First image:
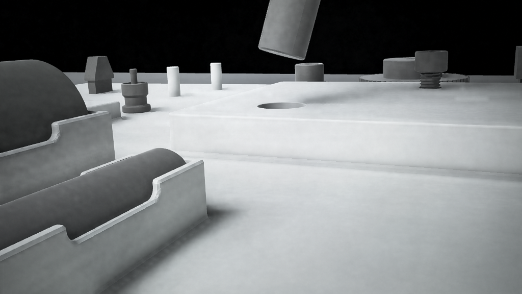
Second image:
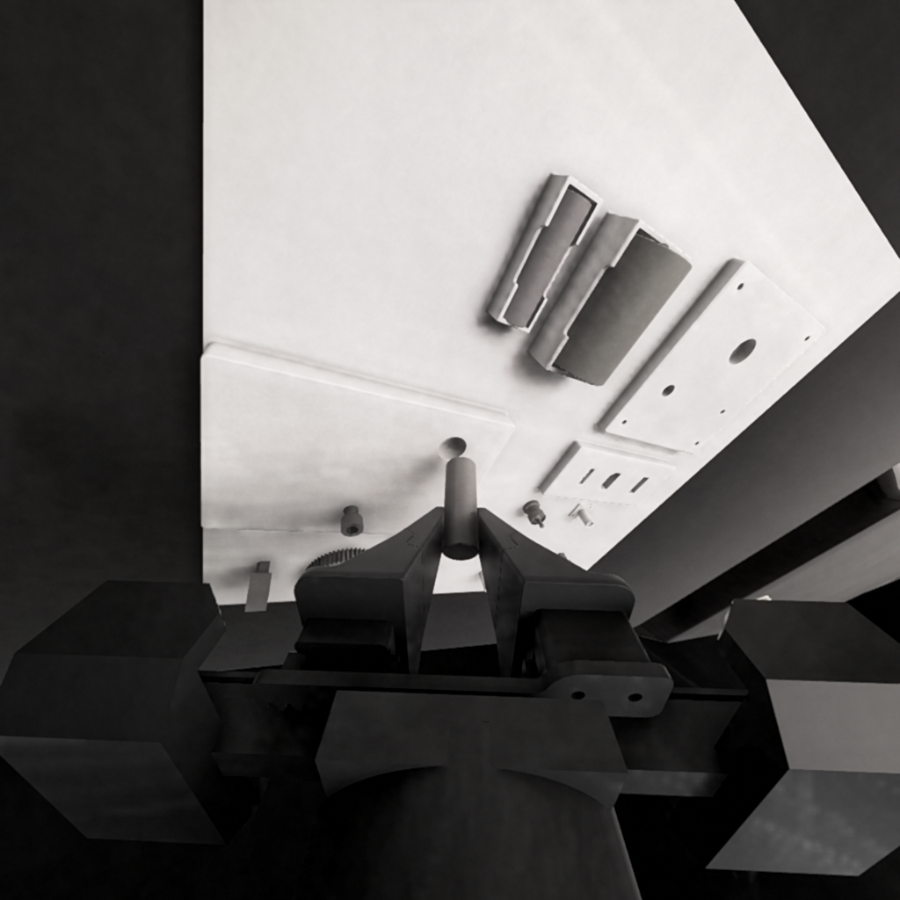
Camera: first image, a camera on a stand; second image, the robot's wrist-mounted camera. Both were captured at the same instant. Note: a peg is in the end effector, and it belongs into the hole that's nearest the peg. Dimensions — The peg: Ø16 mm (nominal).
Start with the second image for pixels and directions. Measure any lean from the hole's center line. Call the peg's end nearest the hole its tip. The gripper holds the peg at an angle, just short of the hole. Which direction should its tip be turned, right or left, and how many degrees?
Left, 17 degrees

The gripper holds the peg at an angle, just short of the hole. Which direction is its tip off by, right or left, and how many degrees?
Right, 17 degrees

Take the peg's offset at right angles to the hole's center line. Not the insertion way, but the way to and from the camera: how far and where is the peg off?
2.3 mm too close to the camera

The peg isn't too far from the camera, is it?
No, it isn't.

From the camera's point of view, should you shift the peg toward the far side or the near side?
The far side

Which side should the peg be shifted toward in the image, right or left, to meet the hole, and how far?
Left, 0.7 mm

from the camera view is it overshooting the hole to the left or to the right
to the right

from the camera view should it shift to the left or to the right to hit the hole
to the left
